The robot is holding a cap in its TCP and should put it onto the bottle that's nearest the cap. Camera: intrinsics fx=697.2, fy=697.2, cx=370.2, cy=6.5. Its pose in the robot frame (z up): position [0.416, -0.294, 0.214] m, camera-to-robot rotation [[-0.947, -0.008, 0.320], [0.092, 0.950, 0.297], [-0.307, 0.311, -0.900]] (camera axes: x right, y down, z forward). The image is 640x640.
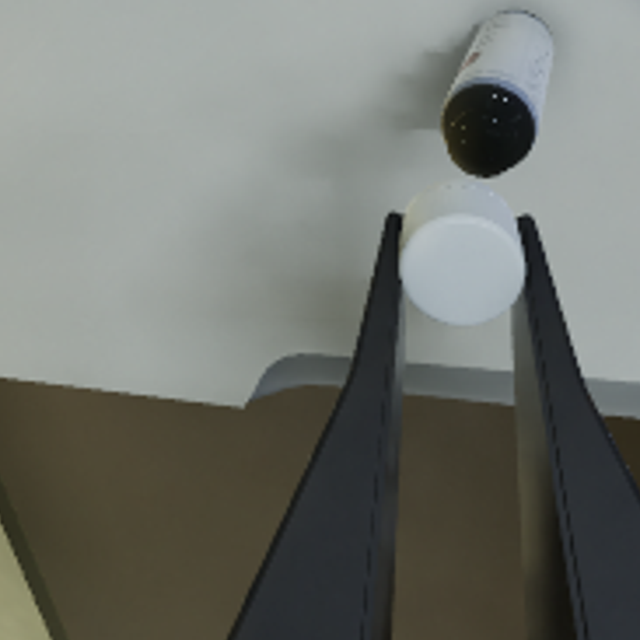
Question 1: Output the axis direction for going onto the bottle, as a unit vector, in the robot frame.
[0.00, 0.00, -1.00]

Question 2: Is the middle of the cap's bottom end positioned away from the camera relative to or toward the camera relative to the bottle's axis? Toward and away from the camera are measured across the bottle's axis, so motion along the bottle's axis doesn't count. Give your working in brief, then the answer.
Leading end at (458, 230), bottle at (480, 147)
Gap along the axis ≈ 35.1 mm
Pushed straight on, it lands at (487, 139)
Its miss has a component of 10.5 px toward the camera
Scale that way ≈ 3.74 px/mm
Offset = 10.5 / 3.74 = 2.8 mm
Final answer: toward

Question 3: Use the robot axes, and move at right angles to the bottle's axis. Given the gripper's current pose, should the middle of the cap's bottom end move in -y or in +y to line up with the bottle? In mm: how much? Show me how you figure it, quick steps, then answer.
Move right ≈ -0.9 mm, along [-0.95, 0.31, 0.00]
Move away from the camera ≈ 2.8 mm, along [0.31, 0.95, 0.00]
y: -0.9 × 0.31 + 2.8 × 0.95 = 2.4 mm
Final answer: 2.4 mm +y

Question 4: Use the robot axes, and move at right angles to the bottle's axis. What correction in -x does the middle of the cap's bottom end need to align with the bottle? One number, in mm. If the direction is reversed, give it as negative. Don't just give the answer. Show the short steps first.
Move right ≈ -0.9 mm, along [-0.95, 0.31, 0.00]
Move away from the camera ≈ 2.8 mm, along [0.31, 0.95, 0.00]
x: -0.9 × -0.95 + 2.8 × 0.31 = 1.7 mm
Final answer: -1.7

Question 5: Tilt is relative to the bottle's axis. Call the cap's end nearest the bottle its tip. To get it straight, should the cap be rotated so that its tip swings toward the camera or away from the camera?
Toward the camera

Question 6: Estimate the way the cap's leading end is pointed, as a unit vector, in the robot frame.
[0.24, 0.08, -0.97]

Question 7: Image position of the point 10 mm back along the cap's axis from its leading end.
(460, 261)

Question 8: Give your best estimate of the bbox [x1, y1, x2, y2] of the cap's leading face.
[401, 178, 516, 280]

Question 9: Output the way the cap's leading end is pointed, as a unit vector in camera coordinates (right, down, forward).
[0.08, -0.23, 0.97]

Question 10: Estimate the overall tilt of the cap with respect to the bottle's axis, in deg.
15
